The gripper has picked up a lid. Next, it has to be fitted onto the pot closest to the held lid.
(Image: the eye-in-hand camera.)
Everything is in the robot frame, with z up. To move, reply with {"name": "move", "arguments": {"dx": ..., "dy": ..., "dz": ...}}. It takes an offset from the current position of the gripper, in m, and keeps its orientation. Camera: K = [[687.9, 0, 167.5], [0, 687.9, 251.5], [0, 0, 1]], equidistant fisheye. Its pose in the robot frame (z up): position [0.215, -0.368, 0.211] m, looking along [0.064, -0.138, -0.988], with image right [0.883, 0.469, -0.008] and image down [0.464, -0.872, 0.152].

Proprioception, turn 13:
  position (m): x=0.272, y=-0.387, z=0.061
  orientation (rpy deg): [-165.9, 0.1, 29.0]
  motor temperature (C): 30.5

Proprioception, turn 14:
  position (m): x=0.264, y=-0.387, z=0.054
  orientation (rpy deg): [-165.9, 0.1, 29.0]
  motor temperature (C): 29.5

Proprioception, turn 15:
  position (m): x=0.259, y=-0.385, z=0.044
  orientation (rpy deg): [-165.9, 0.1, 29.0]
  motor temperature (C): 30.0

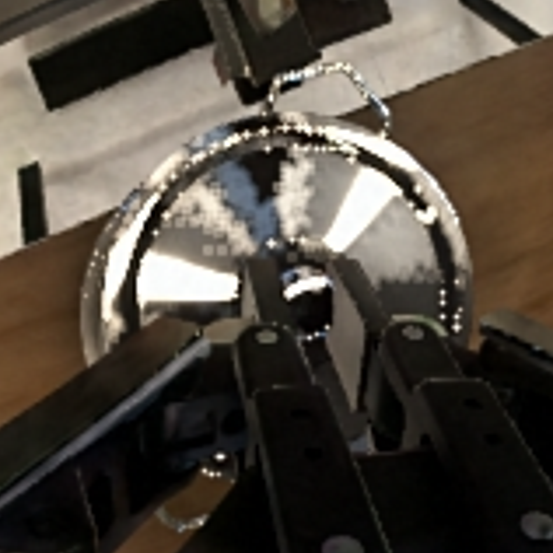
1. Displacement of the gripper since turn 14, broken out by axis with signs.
x=-0.005, y=0.002, z=-0.010
